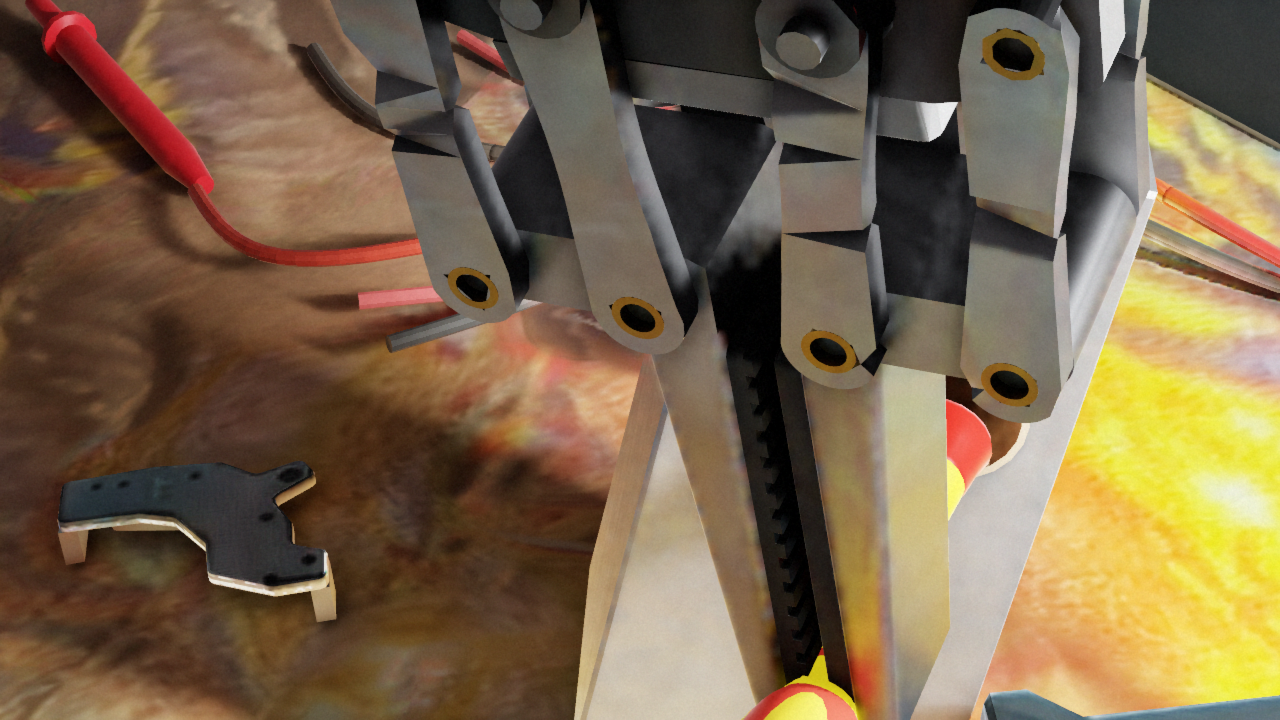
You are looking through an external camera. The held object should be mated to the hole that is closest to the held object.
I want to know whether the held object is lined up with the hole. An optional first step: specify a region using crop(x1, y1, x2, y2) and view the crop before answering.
crop(810, 230, 1100, 520)
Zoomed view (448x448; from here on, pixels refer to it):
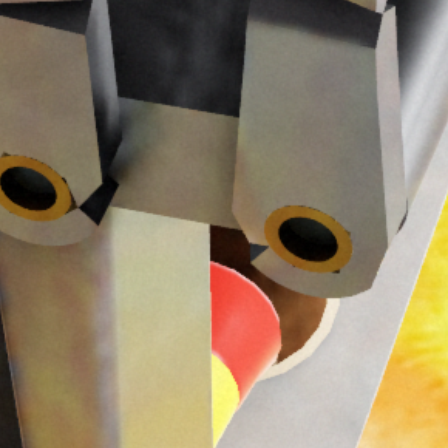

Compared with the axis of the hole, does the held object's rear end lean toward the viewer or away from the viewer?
Away

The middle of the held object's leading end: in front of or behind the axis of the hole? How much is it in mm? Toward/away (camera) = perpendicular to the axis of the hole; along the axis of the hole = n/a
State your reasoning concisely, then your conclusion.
Leading end at [211, 306], hole at [230, 296]
Gap along the axis ≈ 6.4 mm
Pushed straight in, it lands at [208, 263]
Its miss has a component of 34.2 px toward the viewer
Scale that way ≈ 9.76 px/mm
Offset = 34.2 / 9.76 = 3.5 mm
Answer: In front, 3.5 mm

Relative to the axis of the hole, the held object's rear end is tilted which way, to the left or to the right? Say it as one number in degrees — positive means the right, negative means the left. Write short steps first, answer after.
Leading end at [211, 306]
10 mm back along its center line: [172, 389]
If it were straight, that would be at [215, 375]
The difference has a component of 43.7 px to the left
At about 12.26 px/mm, that's 43.7 / 12.26 = 3.6 mm
Its rear end leans asin(3.6 / 10) = 21° that way, so its leading end points to the right
Answer: -21

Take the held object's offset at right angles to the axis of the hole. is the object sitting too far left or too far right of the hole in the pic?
too far left

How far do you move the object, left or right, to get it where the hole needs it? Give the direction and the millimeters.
1.7 mm right

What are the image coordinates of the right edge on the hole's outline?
[327, 290]

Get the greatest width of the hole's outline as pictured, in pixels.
194 px

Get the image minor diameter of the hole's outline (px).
158 px

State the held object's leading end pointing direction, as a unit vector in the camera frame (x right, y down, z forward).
[0.38, -0.67, 0.63]

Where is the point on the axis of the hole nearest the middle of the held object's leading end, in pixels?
[233, 339]
